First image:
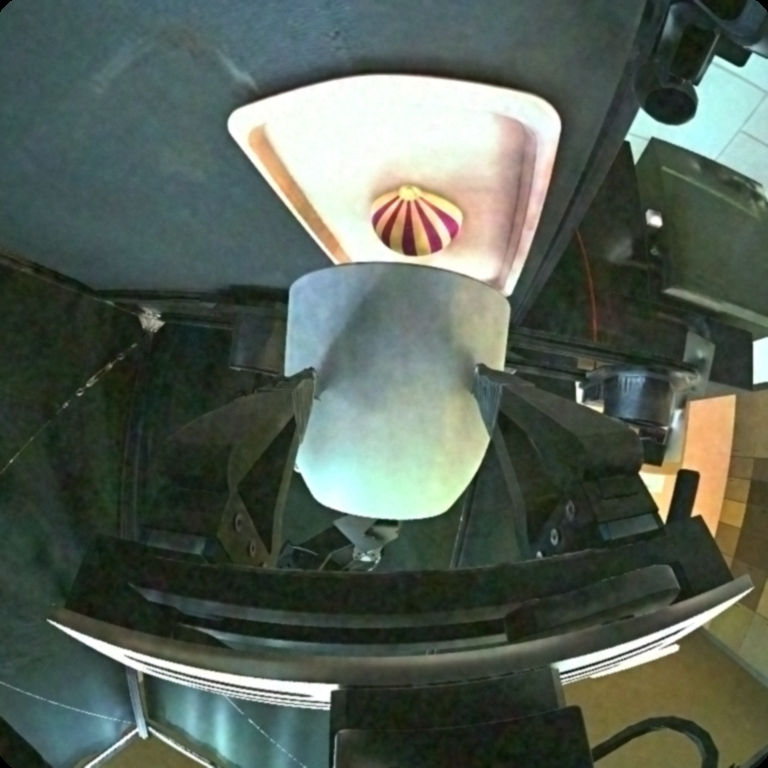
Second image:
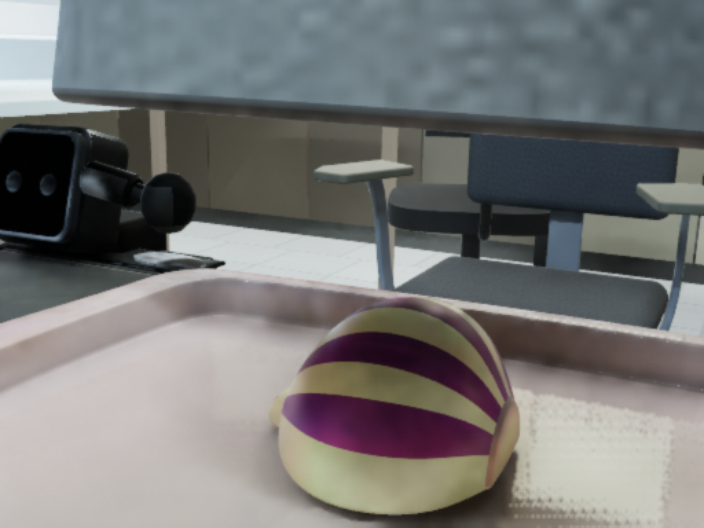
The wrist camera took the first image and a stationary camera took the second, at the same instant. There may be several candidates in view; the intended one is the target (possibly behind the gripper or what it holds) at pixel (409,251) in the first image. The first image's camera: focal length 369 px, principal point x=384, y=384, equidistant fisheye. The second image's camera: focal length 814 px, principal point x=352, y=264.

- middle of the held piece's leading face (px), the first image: x=399, y=304
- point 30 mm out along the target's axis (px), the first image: x=401, y=298
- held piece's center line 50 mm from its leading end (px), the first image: x=392, y=391
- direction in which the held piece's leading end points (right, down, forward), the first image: [0.09, -0.99, 0.09]
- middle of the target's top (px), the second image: x=410, y=306
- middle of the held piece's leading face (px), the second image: x=423, y=130
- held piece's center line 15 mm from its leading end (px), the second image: x=430, y=44
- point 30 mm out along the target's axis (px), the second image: x=415, y=147
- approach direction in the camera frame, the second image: [-0.02, 0.97, 0.24]
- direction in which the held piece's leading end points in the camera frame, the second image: [-0.07, 0.98, 0.17]
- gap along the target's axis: 33.1 mm
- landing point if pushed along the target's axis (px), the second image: x=416, y=308
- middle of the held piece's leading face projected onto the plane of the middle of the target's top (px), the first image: x=408, y=252
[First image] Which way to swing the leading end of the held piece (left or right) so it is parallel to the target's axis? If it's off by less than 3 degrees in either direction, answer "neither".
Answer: right
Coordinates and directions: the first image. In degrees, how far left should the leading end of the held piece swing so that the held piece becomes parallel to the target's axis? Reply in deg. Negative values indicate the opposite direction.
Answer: -5
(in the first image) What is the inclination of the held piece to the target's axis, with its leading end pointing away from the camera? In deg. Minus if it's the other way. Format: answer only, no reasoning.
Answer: 0
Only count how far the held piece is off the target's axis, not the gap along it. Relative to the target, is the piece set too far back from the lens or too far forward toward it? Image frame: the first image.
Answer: Too far back from the lens, 1.8 mm.
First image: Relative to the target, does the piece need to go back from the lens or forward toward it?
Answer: Forward toward the lens, 1.8 mm.
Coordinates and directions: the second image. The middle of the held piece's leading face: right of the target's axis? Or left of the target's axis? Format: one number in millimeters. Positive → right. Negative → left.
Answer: 1.3
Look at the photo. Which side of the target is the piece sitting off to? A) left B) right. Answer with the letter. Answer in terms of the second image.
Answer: B
